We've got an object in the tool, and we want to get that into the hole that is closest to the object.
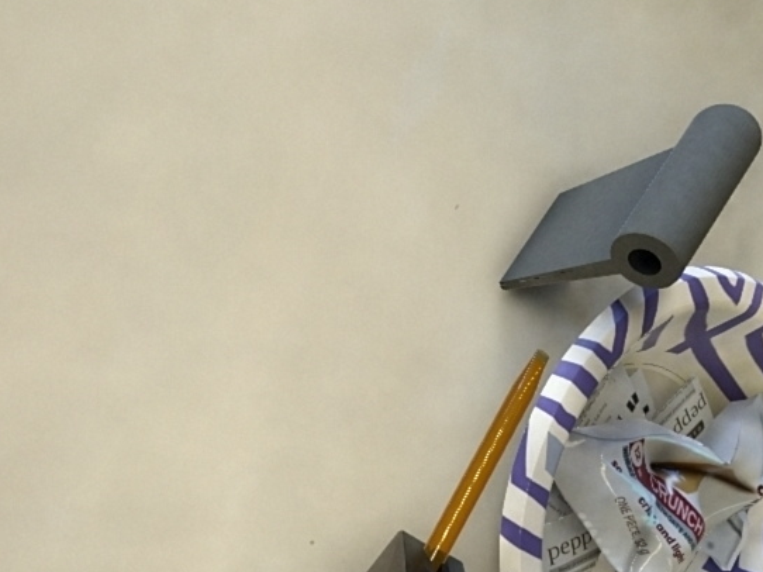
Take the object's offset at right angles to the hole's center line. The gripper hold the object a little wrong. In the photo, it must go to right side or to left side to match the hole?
Right side
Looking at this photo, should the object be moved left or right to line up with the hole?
It should be moved right.
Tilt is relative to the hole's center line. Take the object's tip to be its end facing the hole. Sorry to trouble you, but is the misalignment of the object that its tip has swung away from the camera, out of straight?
No
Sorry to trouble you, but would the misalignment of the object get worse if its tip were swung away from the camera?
No
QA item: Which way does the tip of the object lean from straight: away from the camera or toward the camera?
The tip leans 3° toward the camera.
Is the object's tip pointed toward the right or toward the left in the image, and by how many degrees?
Toward the left, 4°
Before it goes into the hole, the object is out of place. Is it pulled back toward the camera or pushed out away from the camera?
Pushed out
